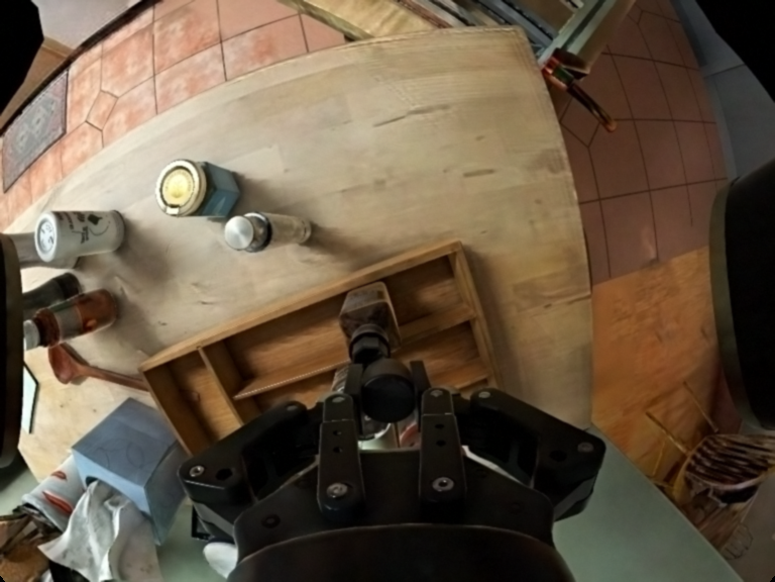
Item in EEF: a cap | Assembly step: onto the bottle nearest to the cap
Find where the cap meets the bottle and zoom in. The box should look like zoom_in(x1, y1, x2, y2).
zoom_in(340, 310, 450, 420)
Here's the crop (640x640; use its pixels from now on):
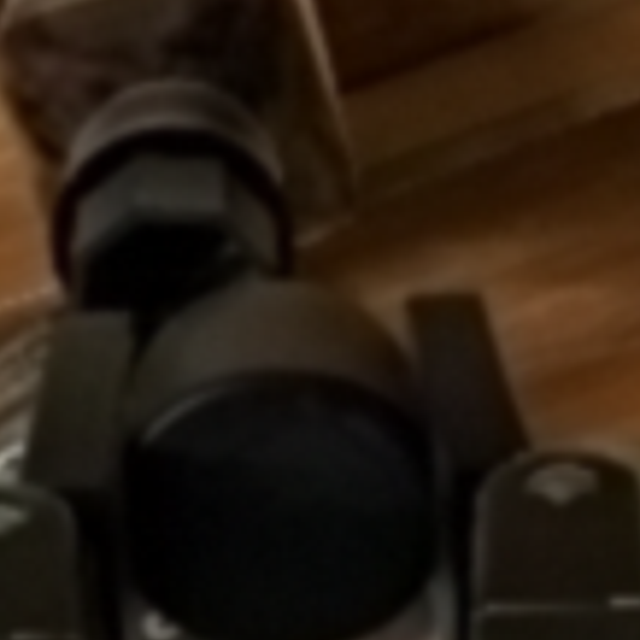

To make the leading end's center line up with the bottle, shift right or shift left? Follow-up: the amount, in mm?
9.1 mm left

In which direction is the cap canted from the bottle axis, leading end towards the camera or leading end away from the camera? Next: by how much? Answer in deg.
0°

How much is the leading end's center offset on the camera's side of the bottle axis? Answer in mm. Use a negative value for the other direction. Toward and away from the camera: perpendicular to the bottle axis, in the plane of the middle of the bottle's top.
-3.4

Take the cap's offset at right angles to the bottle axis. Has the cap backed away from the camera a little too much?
Yes
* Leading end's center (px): (274, 412)
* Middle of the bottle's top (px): (171, 306)
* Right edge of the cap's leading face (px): (419, 406)
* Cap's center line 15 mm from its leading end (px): (279, 491)
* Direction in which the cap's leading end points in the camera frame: [-0.03, -0.18, 0.98]
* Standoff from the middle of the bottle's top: 17.2 mm
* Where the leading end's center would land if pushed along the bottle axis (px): (266, 334)
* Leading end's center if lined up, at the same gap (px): (170, 382)
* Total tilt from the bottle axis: 1°
